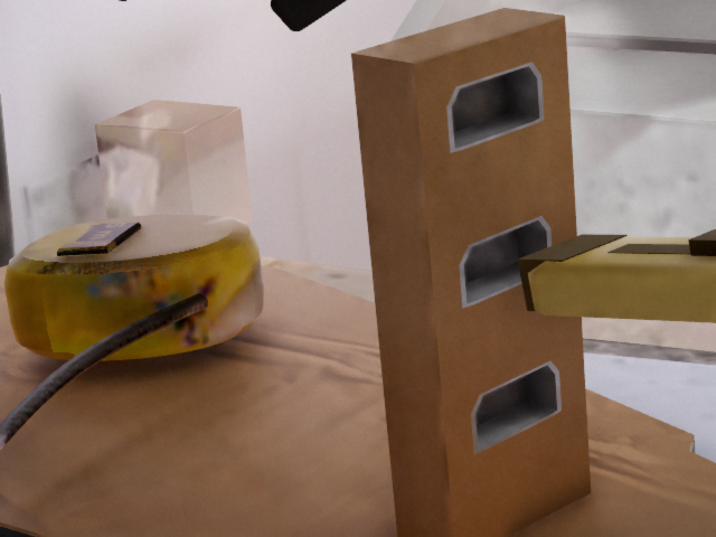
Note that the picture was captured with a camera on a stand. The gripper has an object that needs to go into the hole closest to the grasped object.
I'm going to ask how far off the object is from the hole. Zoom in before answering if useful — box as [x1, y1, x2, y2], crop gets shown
[336, 150, 716, 530]
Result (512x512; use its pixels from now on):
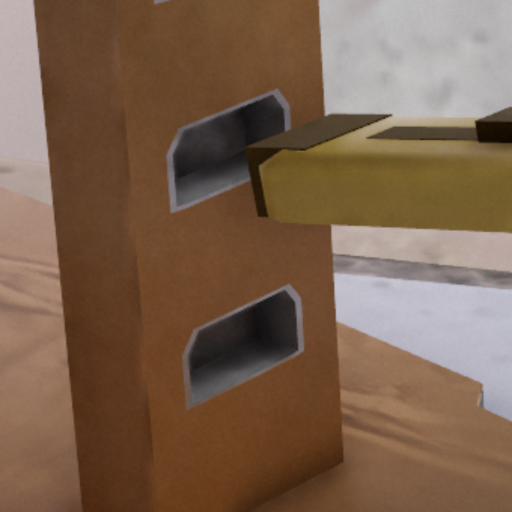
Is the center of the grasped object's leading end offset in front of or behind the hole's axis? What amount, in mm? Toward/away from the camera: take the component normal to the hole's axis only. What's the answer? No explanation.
0 mm
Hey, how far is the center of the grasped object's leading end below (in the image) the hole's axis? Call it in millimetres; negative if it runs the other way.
0
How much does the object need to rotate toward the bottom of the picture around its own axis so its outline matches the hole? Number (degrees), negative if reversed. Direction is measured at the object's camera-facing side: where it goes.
1
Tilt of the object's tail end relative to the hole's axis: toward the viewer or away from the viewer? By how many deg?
Toward, 5°
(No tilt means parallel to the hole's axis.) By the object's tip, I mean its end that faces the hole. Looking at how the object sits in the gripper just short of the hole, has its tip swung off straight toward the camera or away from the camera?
Its tip has swung 5° away from the camera.
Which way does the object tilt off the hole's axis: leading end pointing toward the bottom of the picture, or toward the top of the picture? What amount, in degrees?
Down, 9°
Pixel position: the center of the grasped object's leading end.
(295, 164)
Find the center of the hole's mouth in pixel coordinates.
(230, 148)
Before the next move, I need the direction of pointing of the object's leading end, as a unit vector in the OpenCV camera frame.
[-0.63, -0.02, 0.78]
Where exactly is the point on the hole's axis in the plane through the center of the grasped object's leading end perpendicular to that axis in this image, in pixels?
(293, 165)
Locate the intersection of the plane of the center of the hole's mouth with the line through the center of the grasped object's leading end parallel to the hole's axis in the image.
(232, 147)
